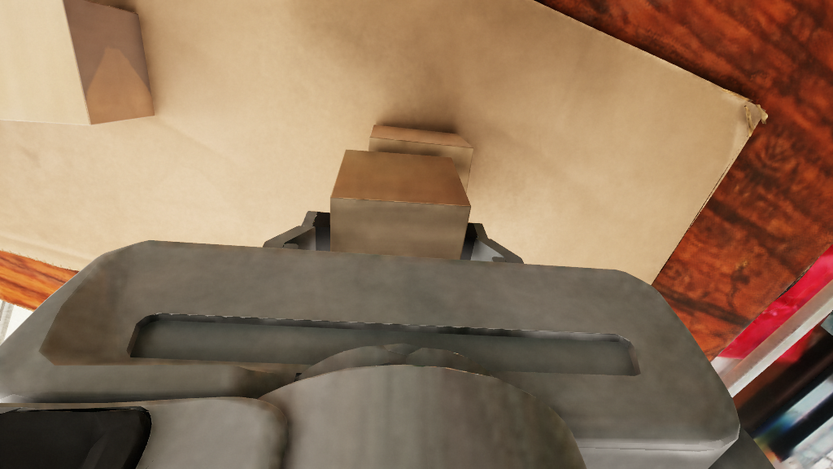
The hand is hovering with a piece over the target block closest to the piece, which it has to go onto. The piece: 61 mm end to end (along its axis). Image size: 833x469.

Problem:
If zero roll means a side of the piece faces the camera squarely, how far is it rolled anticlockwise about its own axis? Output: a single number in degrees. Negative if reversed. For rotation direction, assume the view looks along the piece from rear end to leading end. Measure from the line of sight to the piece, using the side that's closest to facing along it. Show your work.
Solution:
Across its leading end, its midline runs from (344, 198) to (443, 205)
Square to the camera, that would run from (344, 202) to (444, 200)
So it's rolled about 6° clockwise
Answer: -6
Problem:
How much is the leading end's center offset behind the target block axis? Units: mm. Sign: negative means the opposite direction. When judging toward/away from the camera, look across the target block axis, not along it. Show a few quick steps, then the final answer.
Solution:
Leading end at (394, 201), target block at (416, 192)
Gap along the axis ≈ 5.5 mm
Pushed straight on, it lands at (394, 199)
Its miss has a component of 4.1 px away from the viewer
Scale that way ≈ 1.62 px/mm
Offset = 4.1 / 1.62 = 2.5 mm
Answer: 2.5
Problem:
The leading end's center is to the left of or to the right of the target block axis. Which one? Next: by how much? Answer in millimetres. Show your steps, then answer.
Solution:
Leading end at (394, 201), target block at (416, 192)
Gap along the axis ≈ 5.5 mm
Pushed straight on, it lands at (394, 199)
Its miss has a component of 22.6 px to the left
Scale that way ≈ 1.68 px/mm
Offset = 22.6 / 1.68 = 13.5 mm
Answer: Left, 13.5 mm
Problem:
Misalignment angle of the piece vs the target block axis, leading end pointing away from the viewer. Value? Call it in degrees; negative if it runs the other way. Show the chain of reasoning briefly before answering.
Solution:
Leading end at (394, 201)
50 mm back along its center line: (396, 248)
If it were straight, that would be at (396, 232)
The difference has a component of 16.1 px away from the viewer
At about 1.98 px/mm, that's 16.1 / 1.98 = 8.1 mm
Its rear end leans asin(8.1 / 50) = 9° that way, so its leading end points toward the viewer
Answer: -9
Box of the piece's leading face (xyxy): [343, 148, 451, 247]
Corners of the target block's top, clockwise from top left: (368, 136), (474, 147), (459, 241), (362, 233)
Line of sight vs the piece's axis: 26°
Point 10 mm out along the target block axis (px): (417, 196)
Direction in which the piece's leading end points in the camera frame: [-0.06, -0.51, 0.86]
